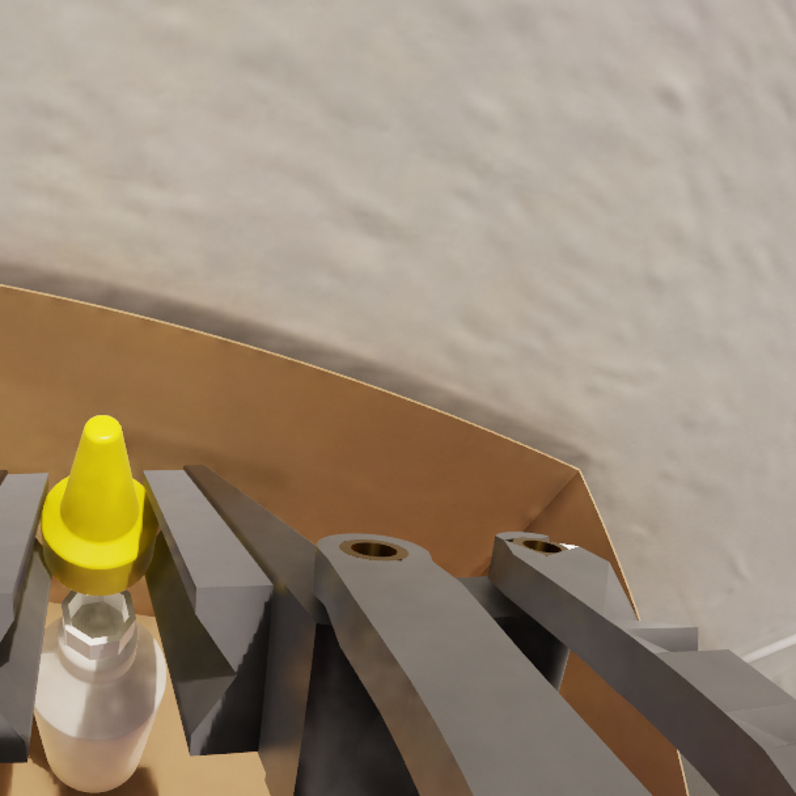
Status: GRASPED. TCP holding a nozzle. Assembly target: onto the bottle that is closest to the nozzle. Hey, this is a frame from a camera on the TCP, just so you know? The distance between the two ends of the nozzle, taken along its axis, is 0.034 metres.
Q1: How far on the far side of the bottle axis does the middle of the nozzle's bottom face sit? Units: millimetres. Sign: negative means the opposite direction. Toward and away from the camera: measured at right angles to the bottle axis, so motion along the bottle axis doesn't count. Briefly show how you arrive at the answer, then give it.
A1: Leading end at [98, 548], bottle at [98, 610]
Gap along the axis ≈ 17.5 mm
Pushed straight on, it lands at [97, 591]
Its miss has a component of 19.3 px to the far side
Scale that way ≈ 4.41 px/mm
Offset = 19.3 / 4.41 = 4.4 mm
So: 4.4

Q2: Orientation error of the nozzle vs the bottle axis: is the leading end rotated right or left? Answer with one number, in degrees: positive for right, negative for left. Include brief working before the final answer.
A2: Leading end at [98, 548]
30 mm back along its center line: [102, 444]
If it were straight, that would be at [101, 443]
The difference has a component of 0.8 px right
At about 6.97 px/mm, that's 0.8 / 6.97 = 0.1 mm
Its tail end leans asin(0.1 / 30) = 0° that way
So: 0

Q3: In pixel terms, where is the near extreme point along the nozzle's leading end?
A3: [96, 598]

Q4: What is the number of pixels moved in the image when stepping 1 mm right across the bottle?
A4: 4.9

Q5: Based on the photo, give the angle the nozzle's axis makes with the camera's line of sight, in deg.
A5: 30
